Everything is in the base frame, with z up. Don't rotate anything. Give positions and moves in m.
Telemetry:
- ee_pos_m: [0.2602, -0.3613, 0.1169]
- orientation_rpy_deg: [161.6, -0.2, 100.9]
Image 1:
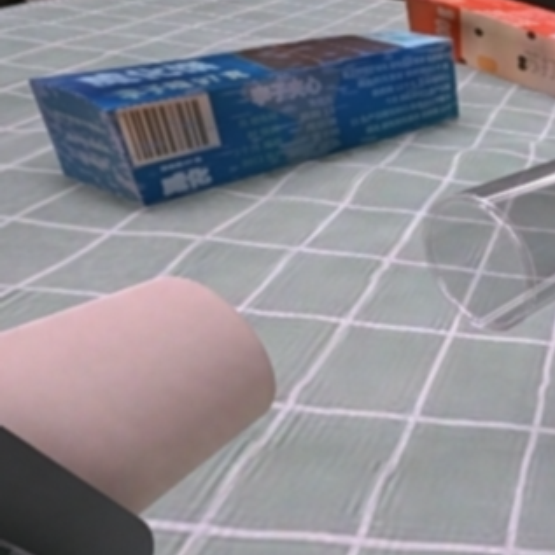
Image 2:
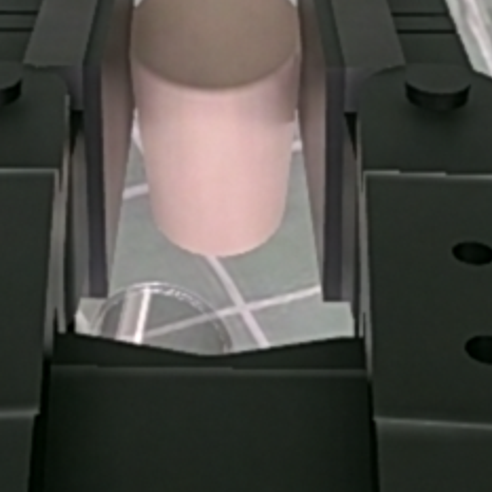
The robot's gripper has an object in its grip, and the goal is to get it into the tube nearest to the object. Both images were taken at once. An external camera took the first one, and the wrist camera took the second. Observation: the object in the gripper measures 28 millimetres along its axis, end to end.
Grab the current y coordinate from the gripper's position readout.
-0.3613
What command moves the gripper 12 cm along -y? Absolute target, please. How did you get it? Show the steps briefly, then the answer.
Now at [0.2602, -0.3613, 0.1169]
Move by [0.0000, -0.1200, 0.0000]
x: 0.2602 + 0.0000 = 0.2602
y: -0.3613 - 0.1200 = -0.4813
z: 0.1169 + 0.0000 = 0.1169
So: [0.2602, -0.4813, 0.1169]
